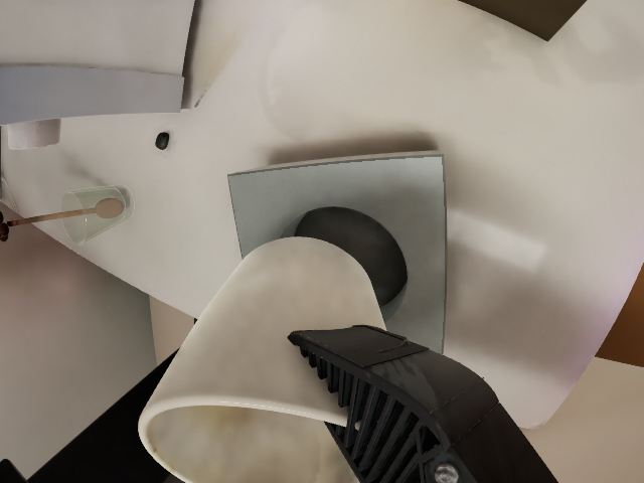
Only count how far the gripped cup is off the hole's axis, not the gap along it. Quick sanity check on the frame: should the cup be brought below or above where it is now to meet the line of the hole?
Above

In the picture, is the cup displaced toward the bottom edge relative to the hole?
Yes

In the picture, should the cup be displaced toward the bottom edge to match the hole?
No

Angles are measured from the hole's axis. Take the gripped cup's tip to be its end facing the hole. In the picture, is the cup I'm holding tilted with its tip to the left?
Yes

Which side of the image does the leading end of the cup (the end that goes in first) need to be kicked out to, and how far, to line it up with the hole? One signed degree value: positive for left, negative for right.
-15°

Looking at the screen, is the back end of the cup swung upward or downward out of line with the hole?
downward

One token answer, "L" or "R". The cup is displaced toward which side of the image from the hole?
L

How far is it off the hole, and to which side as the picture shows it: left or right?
10.9 mm to the left
